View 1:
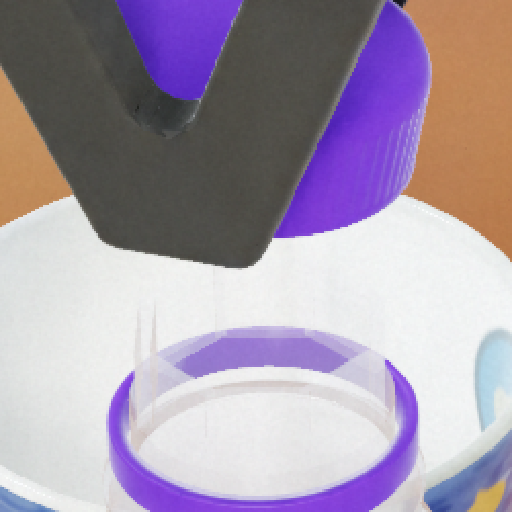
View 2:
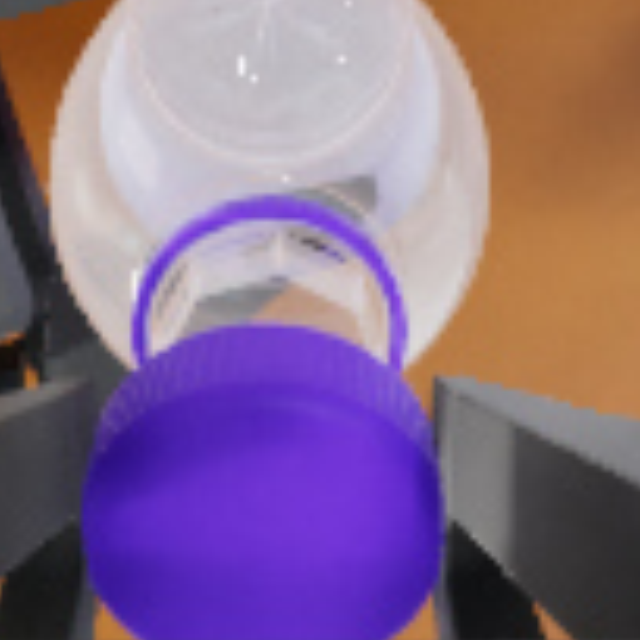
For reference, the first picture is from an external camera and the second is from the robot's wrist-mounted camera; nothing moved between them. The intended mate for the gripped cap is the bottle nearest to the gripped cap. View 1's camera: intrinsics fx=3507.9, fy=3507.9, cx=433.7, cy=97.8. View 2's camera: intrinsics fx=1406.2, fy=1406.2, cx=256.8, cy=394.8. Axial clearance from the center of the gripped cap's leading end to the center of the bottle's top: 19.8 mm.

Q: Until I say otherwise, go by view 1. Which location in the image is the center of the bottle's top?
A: (261,324)
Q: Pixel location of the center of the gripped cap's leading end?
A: (249,141)
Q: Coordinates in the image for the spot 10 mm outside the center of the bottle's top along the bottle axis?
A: (259,232)
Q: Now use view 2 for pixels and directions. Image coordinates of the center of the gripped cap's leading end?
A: (264,468)
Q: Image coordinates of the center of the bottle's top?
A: (269,377)
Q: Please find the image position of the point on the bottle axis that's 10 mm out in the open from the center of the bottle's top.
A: (269,423)
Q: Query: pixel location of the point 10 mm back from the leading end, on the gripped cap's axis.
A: (262,542)
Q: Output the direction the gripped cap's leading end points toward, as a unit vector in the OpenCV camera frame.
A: [0.01, -0.55, 0.83]
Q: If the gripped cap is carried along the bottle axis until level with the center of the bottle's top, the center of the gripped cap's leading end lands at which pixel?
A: (265,372)
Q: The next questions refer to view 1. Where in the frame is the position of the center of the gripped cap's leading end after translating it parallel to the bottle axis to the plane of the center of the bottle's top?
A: (254,325)
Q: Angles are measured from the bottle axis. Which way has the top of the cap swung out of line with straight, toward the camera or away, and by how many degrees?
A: Toward the camera, 3°
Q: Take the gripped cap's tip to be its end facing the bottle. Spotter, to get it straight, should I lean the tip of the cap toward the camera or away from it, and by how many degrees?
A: Toward the camera, 3°
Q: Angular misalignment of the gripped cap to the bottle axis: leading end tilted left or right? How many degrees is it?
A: Left, 7°
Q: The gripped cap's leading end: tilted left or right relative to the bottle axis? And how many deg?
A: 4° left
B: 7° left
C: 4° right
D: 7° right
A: B
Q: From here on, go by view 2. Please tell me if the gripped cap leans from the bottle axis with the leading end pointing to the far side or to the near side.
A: Near side
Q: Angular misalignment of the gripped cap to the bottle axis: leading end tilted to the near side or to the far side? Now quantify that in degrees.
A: Near side, 8°
